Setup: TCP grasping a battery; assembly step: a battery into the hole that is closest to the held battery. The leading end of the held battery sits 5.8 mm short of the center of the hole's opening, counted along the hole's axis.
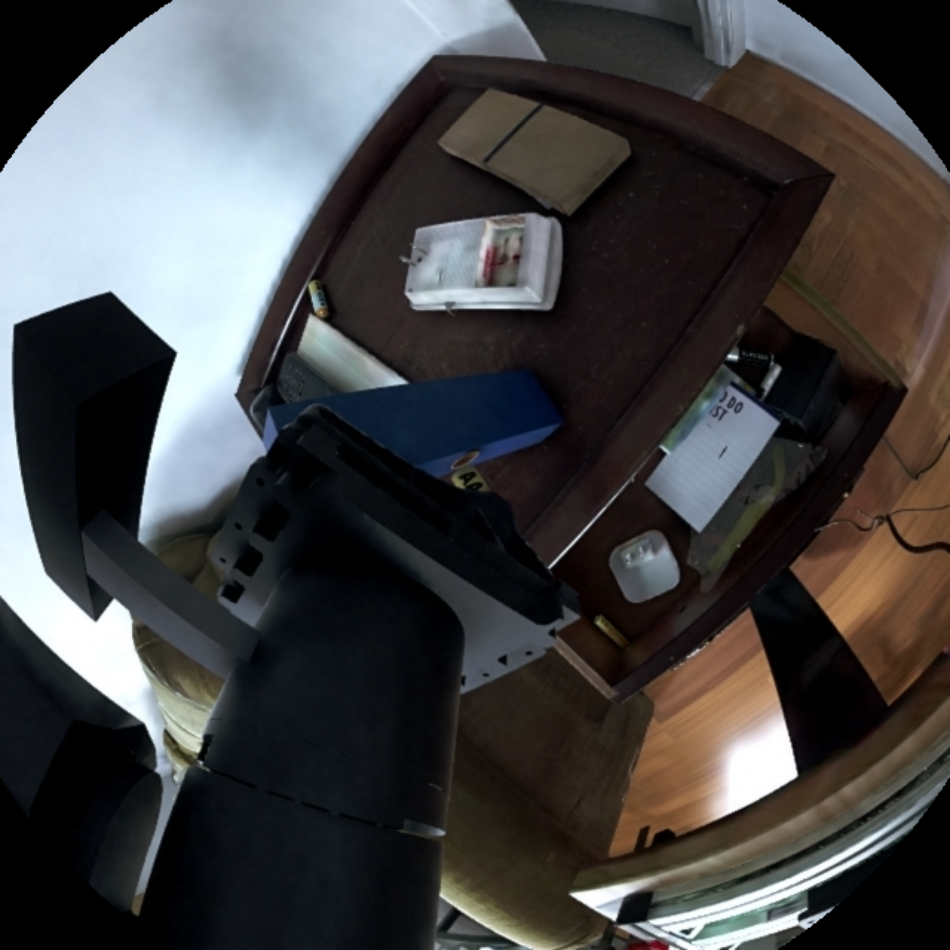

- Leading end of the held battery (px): (462, 471)
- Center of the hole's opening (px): (465, 460)
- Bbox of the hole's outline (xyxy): [452, 452, 477, 467]
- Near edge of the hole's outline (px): (463, 457)
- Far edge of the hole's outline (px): (466, 463)
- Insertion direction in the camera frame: [-0.50, -0.84, 0.20]
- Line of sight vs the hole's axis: 76°
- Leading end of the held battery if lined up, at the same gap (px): (470, 469)
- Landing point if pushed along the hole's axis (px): (457, 462)
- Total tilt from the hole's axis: 9°
